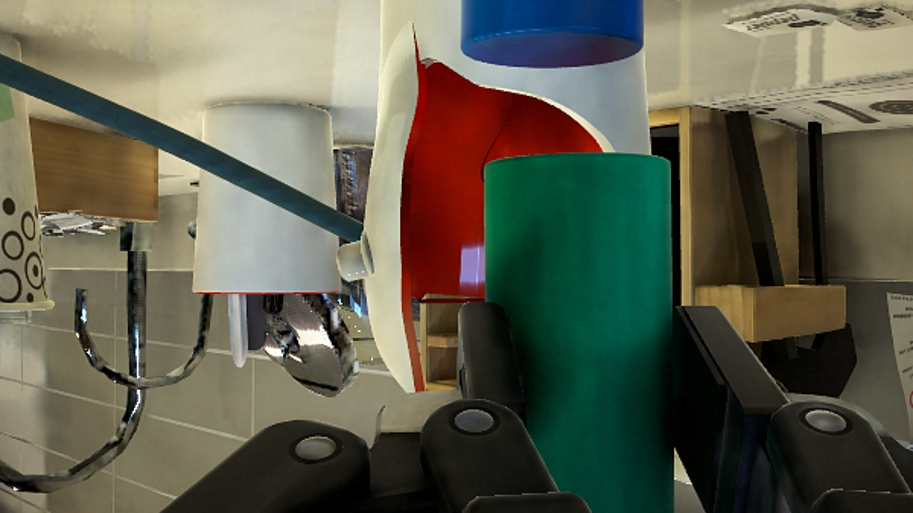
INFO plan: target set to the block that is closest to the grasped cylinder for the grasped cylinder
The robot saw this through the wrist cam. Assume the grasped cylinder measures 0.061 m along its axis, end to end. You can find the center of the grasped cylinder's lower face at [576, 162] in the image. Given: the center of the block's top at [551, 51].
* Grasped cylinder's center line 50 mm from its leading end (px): [579, 474]
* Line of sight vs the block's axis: 78°
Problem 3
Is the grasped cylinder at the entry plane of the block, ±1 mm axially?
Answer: No
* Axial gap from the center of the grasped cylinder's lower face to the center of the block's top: 18 mm
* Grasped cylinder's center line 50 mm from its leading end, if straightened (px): [575, 474]
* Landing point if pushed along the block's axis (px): [576, 49]
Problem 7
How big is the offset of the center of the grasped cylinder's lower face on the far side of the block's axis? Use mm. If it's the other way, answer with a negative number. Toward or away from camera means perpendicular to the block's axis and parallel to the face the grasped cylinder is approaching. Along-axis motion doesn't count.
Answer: -2
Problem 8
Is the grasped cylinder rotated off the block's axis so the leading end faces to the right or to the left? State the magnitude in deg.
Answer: Left, 1°
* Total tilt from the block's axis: 1°
